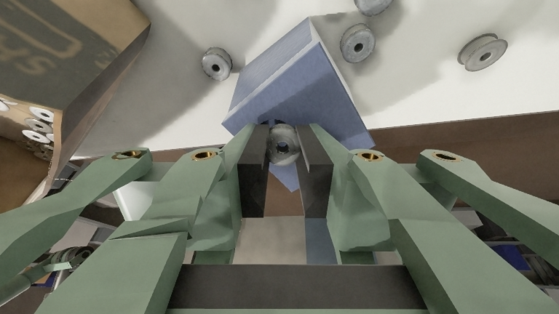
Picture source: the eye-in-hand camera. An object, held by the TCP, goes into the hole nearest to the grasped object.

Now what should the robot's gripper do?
Swing the object's back end 14.4° further from the camera, pivoting on its leading end. Shift the object 5 mm to the left. Then push it straight in.
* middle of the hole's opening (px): [273, 138]
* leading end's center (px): [282, 141]
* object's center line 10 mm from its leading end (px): [282, 146]
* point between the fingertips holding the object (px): [282, 143]
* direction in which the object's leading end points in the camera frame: [0.01, -0.33, 0.94]
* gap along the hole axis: 5 mm
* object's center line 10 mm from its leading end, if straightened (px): [283, 150]
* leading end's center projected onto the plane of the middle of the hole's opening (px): [282, 138]
